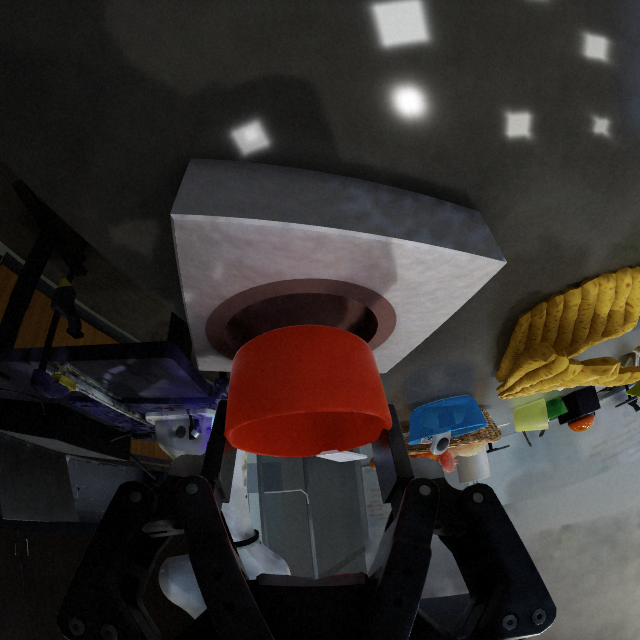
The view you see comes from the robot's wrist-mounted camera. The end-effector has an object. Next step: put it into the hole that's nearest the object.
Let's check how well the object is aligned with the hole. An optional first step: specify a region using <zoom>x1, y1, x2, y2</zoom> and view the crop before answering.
<zoom>190, 150, 470, 430</zoom>
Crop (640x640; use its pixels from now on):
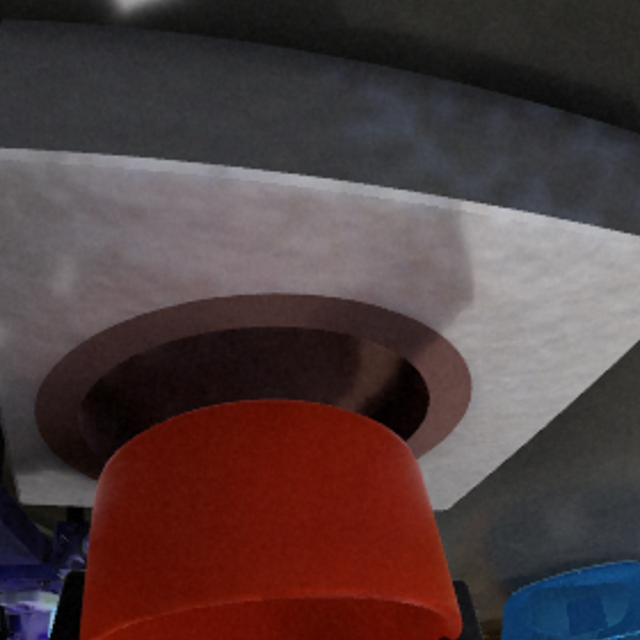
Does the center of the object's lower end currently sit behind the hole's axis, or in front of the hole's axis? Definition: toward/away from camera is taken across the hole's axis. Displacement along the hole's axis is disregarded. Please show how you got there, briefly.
Leading end at (257, 484), hole at (255, 427)
Gap along the axis ≈ 7.8 mm
Pushed straight in, it lands at (255, 445)
Its miss has a component of 18.7 px away from the viewer
Scale that way ≈ 2.39 px/mm
Offset = 18.7 / 2.39 = 7.8 mm
=> Behind
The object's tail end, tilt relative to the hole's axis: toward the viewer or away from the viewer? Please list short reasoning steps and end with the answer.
If it were straight, the object would be seen about 68° from end-on
It's seen about 60° from end-on
Its tail end leans 68 - 60 = 8° toward the viewer, so its leading end points away from the viewer
=> Toward
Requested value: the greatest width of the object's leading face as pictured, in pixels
304 px
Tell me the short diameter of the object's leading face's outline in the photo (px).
154 px
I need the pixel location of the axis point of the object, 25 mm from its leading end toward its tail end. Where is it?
(268, 613)
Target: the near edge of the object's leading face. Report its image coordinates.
(251, 393)
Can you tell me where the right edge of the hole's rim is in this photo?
(426, 414)
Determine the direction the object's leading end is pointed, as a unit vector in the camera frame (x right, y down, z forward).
[-0.10, -0.79, 0.60]
